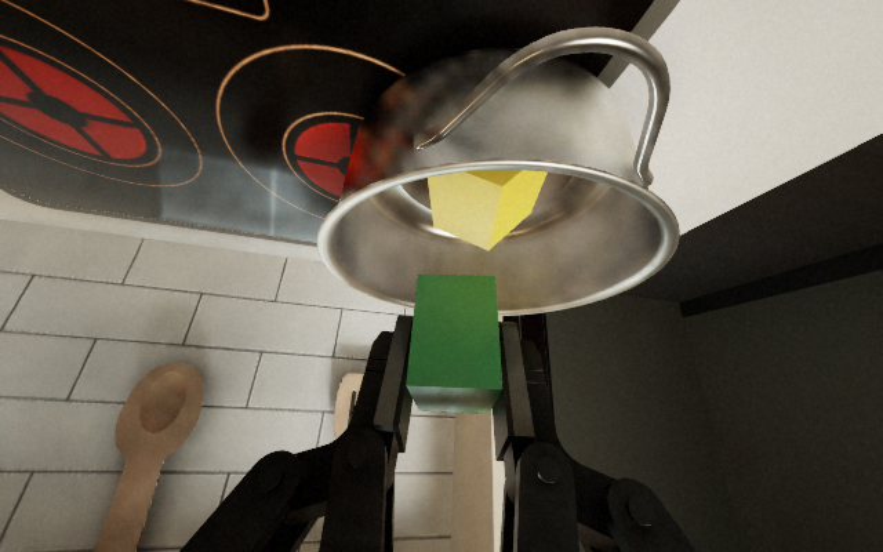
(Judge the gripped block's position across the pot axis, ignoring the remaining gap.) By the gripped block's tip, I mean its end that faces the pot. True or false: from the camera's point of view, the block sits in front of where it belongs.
False

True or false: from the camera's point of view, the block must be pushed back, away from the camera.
False

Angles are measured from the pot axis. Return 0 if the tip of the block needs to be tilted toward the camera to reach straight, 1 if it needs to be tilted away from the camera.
0

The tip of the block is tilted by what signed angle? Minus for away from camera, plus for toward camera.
-11°

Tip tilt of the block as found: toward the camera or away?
As found, the tip is tilted 11° away from the camera.

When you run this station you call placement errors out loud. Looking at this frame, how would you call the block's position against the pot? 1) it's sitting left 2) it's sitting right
1

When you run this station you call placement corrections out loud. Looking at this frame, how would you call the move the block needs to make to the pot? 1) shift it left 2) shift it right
2
